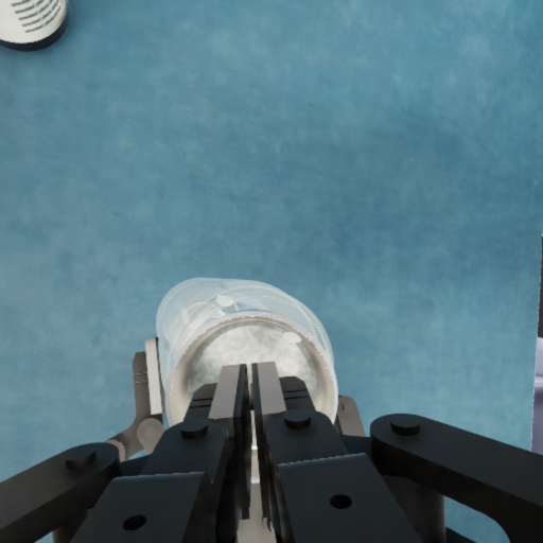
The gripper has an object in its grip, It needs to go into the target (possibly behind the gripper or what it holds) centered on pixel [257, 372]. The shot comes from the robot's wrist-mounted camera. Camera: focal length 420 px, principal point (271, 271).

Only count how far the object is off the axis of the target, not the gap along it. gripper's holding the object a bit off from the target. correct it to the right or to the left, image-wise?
to the right

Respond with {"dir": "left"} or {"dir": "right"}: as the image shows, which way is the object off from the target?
{"dir": "left"}

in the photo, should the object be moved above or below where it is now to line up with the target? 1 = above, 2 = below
2

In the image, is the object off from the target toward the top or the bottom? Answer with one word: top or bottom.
top

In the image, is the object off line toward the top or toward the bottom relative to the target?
Toward the top

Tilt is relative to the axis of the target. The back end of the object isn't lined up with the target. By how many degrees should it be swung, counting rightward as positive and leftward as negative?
+14°
